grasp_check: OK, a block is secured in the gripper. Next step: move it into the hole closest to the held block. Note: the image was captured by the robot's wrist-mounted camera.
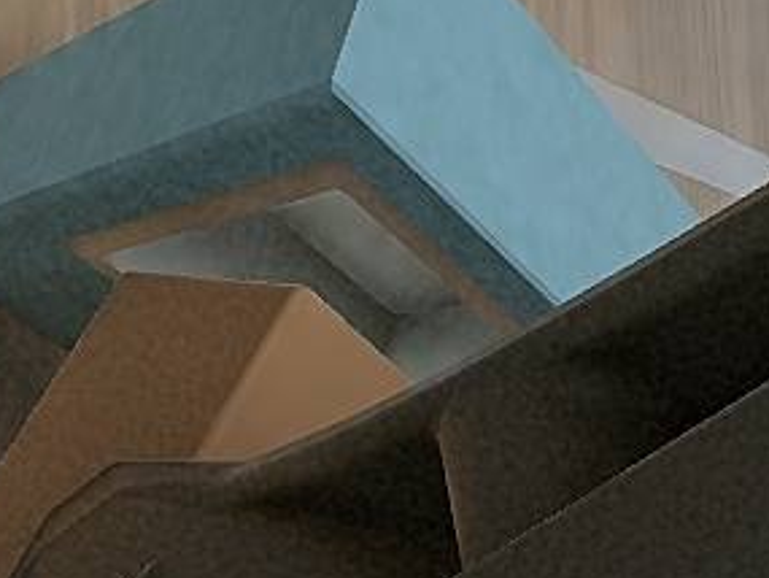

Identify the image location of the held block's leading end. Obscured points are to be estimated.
(342, 391)

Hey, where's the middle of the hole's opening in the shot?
(351, 341)

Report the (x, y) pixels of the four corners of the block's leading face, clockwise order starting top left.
(123, 265), (304, 279), (571, 521), (368, 465)

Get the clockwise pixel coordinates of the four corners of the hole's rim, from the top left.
(99, 256), (340, 187), (606, 426), (359, 443)

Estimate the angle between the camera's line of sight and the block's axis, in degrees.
75

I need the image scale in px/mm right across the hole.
7.3

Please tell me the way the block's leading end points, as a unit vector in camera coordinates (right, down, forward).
[0.50, -0.83, 0.24]

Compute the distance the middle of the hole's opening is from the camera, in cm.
16.2 cm

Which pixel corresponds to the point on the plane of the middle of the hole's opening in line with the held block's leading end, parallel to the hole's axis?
(361, 324)

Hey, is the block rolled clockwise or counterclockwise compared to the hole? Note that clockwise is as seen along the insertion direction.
Counterclockwise

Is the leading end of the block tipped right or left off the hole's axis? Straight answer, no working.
Right

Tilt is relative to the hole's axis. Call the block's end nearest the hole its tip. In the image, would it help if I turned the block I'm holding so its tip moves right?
No

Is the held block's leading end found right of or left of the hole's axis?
Right

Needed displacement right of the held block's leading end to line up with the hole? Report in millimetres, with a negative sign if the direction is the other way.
-0.7

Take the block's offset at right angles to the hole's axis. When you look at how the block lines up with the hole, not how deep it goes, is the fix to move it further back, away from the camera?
Yes

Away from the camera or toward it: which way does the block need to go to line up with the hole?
away

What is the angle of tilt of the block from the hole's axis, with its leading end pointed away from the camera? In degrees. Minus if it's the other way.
-8

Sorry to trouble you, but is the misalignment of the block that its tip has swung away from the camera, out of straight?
No

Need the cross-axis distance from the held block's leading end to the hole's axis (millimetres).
5.8
